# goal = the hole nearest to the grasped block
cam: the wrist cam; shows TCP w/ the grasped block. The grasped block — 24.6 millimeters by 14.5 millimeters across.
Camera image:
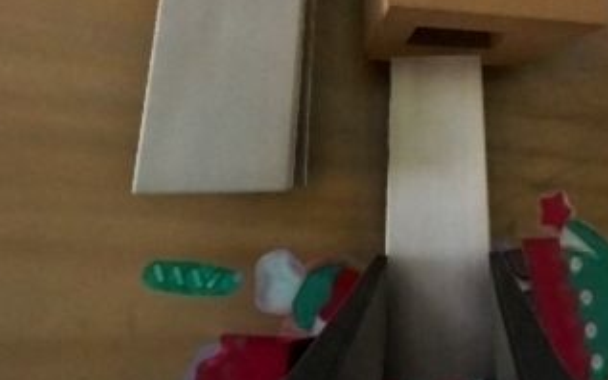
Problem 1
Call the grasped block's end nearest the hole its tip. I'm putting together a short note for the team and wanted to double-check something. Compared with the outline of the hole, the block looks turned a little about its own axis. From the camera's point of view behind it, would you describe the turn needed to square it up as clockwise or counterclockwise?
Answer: Clockwise

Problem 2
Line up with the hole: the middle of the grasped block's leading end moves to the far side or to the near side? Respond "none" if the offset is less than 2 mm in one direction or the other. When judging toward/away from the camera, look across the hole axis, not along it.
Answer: near side

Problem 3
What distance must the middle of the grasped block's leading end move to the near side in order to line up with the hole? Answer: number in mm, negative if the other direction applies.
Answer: 8.5

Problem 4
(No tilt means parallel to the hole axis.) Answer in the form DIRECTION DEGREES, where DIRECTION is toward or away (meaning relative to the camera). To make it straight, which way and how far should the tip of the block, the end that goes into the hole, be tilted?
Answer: toward 9

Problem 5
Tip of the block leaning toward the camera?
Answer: No
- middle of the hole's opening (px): [457, 38]
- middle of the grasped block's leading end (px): [436, 64]
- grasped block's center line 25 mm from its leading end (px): [437, 151]
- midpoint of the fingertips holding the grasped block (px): [434, 261]
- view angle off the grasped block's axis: 68°
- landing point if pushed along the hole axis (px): [436, 48]
